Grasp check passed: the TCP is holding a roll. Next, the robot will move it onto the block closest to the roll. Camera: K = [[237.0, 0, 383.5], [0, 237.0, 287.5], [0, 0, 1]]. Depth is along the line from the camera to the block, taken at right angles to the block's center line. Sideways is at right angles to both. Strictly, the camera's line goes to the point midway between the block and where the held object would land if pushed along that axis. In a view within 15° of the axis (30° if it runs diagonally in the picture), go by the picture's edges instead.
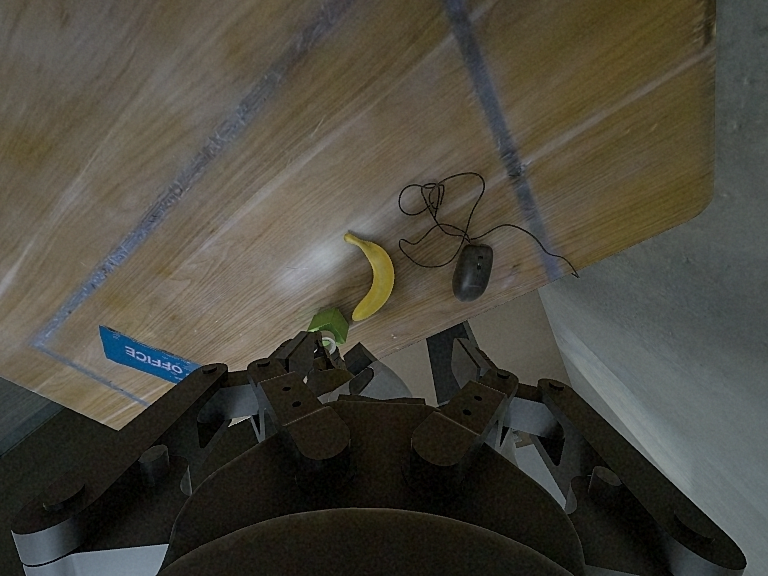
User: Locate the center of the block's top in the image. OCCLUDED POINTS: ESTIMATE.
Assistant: (326, 337)
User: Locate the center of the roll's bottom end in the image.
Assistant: (324, 339)
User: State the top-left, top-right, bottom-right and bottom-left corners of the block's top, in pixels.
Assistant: (305, 331), (330, 322), (345, 343), (321, 351)
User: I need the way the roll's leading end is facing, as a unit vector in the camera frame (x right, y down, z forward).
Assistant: [-0.27, -0.36, 0.89]
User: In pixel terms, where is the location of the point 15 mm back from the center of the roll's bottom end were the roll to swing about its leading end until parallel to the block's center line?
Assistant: (321, 345)
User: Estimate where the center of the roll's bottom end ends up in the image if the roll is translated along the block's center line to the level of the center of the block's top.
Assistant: (325, 335)
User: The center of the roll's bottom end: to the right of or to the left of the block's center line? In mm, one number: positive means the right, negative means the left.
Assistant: -2.5
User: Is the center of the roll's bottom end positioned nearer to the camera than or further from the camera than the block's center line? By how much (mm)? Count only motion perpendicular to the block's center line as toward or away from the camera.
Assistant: Unclear from this view: probably between 13.0 mm nearer and 2.0 mm nearer. A closer look or another angle would help.
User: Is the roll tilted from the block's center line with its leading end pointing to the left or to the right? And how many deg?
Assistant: 13 degrees left
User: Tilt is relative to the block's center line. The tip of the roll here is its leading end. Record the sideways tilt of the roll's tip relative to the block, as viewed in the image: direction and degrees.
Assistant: Left, 13°
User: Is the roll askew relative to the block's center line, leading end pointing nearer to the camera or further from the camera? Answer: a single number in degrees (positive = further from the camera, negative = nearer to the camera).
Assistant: 15
